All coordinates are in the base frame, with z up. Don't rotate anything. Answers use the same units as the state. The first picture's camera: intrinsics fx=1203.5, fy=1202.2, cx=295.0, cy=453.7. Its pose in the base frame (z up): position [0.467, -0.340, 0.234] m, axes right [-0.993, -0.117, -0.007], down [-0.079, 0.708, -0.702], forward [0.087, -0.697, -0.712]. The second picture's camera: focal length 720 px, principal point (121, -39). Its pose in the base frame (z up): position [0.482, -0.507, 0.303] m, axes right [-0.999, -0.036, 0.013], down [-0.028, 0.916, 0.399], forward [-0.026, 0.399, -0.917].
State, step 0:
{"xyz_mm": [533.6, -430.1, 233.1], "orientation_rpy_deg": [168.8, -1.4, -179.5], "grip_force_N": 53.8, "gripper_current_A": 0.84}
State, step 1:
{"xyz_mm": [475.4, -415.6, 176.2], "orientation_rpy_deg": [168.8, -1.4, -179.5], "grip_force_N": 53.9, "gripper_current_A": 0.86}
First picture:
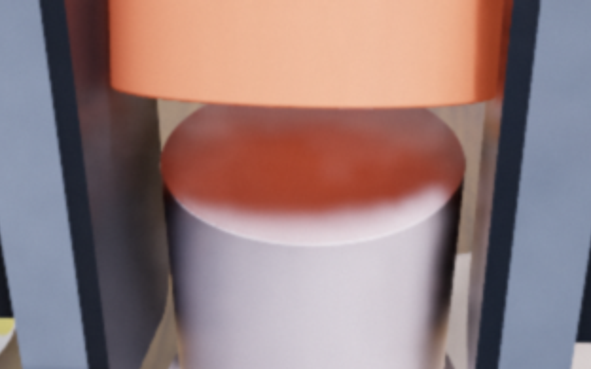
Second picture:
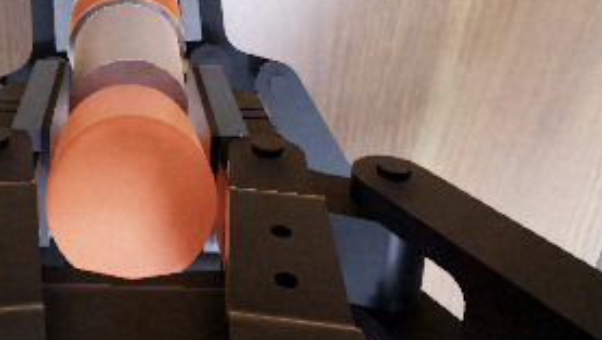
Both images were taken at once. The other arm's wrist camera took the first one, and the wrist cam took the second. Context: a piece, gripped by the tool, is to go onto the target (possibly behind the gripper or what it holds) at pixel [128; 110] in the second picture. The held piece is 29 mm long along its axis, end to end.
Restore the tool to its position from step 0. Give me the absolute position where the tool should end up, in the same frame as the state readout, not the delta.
[533.6, -430.1, 233.1]

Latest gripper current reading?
0.86 A
